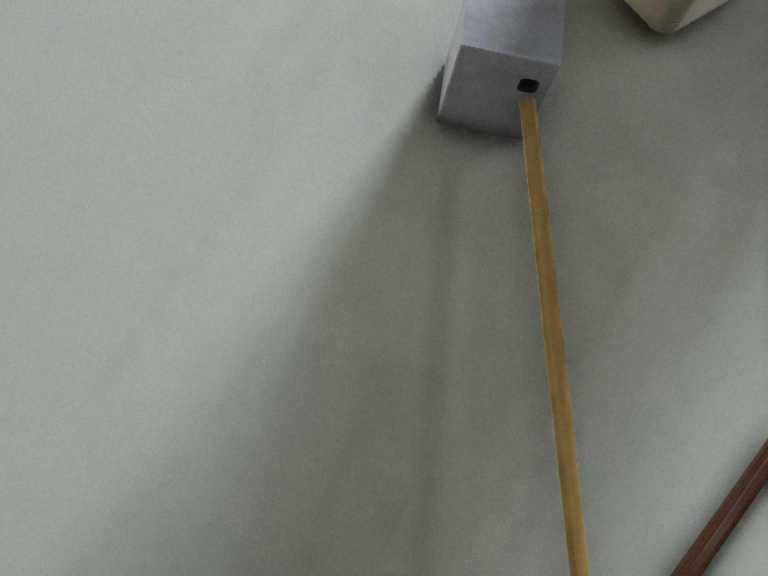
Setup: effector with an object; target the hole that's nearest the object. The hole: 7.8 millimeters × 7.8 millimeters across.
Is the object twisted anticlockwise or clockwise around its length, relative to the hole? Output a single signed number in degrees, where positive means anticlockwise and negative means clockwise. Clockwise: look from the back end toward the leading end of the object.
21
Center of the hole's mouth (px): [528, 85]

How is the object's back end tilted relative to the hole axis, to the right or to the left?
Right

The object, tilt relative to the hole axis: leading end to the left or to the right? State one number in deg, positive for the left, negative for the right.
9
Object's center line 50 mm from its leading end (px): [539, 210]
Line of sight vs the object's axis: 48°
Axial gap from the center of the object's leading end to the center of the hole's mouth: 8.5 mm
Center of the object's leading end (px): [527, 102]

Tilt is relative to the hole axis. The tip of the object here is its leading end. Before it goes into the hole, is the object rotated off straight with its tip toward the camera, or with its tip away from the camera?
It's rotated with its tip away from the camera.
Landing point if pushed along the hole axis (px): [529, 85]
